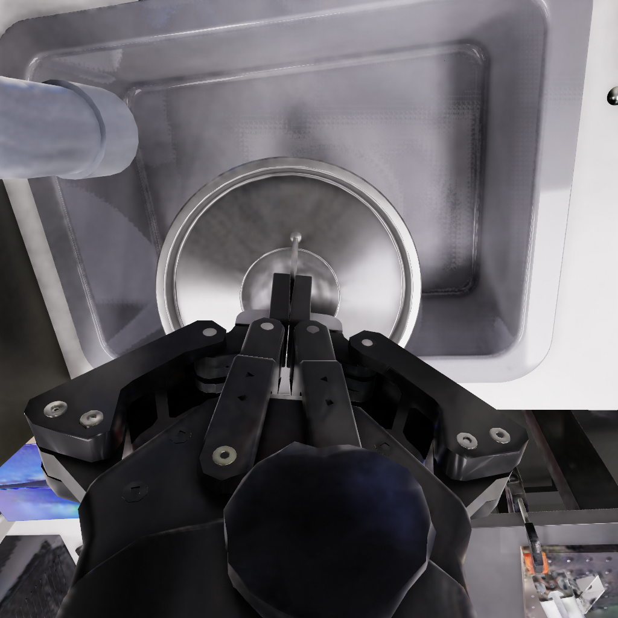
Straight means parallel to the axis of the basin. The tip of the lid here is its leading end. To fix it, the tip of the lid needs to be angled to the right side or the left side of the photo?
It needs to be angled to the right side.
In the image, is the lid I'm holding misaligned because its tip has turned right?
No
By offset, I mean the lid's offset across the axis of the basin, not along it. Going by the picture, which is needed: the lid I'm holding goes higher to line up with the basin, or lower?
higher
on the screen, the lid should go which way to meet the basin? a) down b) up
b
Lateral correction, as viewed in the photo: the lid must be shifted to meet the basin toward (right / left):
Left
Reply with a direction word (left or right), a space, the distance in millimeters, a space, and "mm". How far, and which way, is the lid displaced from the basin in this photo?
right 7.3 mm
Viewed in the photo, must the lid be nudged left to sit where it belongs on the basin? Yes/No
Yes
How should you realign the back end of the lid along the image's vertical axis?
Tilt it down
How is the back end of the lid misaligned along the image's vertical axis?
Tilted up
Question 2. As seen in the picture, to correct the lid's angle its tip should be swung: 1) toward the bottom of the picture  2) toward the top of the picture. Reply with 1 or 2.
2
